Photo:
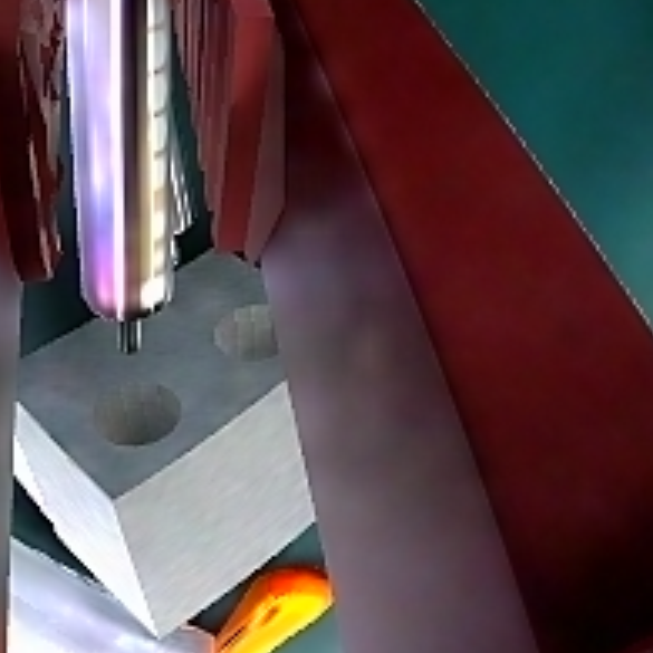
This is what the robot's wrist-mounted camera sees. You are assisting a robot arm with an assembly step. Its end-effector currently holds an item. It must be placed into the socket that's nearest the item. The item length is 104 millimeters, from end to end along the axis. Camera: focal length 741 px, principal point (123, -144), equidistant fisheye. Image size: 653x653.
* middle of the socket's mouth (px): (136, 413)
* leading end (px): (129, 348)
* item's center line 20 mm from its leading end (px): (124, 238)
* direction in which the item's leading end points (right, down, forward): [0.03, 0.99, 0.14]

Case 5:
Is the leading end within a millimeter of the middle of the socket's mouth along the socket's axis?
no
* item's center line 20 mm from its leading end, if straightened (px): (107, 241)
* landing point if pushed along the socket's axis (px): (140, 400)

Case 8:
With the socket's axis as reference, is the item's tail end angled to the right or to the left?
right

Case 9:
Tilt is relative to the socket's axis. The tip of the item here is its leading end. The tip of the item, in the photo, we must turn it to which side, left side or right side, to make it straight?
right

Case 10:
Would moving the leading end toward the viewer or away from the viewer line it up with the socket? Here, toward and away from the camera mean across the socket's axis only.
toward

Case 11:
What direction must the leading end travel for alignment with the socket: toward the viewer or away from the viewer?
toward

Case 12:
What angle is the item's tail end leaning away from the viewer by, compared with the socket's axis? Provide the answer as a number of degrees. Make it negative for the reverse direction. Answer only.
+0.3
